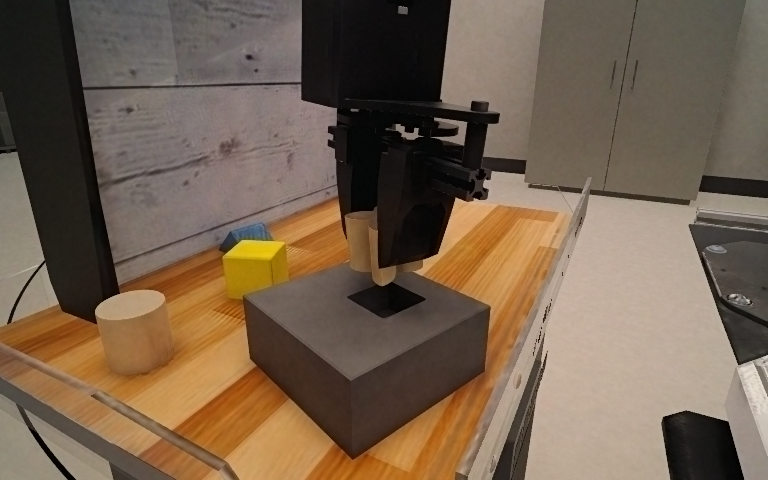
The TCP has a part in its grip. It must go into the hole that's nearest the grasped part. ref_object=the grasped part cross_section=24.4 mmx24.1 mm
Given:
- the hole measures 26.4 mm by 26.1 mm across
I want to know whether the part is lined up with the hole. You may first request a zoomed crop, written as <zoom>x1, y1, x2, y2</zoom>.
<zoom>320, 200, 460, 340</zoom>
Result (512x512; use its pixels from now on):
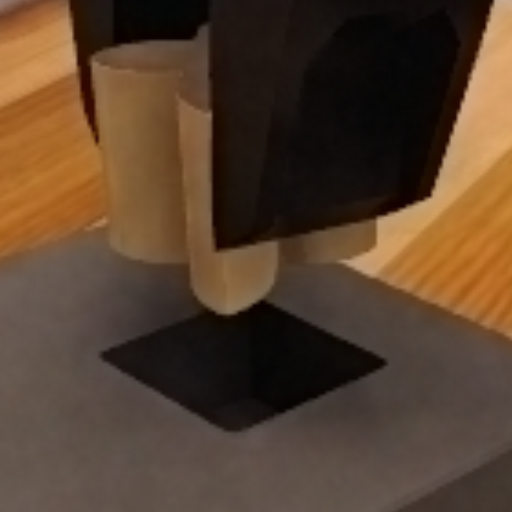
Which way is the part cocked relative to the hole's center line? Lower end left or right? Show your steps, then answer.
Lower end at (242, 246)
10 mm back along its center line: (237, 173)
If it were straight, that would be at (242, 170)
The difference has a component of 5.1 px left
At about 8.34 px/mm, that's 5.1 / 8.34 = 0.6 mm
Its back end leans asin(0.6 / 10) = 3° that way, so its lower end points right
=> right
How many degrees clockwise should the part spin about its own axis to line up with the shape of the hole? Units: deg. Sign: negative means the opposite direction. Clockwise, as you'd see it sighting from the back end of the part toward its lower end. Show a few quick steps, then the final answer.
Across its lower end, its midline runs from (161, 281) to (317, 213)
Matched to the hole, that would run from (165, 283) to (313, 211)
So it's rolled about 3° clockwise
=> -3
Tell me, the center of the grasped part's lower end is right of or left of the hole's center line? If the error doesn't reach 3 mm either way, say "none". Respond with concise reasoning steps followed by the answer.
Lower end at (242, 246), hole at (242, 358)
Gap along the axis ≈ 13.6 mm
Pushed straight in, it lands at (241, 346)
Its miss has a component of 1.0 px left
Scale that way ≈ 8.05 px/mm
Offset = 1.0 / 8.05 = 0.1 mm
=> none
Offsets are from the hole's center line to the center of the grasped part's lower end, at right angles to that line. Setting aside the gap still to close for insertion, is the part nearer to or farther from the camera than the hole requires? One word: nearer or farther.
farther
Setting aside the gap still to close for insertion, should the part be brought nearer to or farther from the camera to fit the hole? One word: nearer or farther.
nearer
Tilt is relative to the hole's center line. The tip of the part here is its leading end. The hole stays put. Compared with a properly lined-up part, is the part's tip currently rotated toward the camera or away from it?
The tip is rotated 5° away from the camera.
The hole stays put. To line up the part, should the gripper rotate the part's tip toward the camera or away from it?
Rotate the tip 5° toward the camera.
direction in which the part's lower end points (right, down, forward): [0.06, 0.90, 0.43]
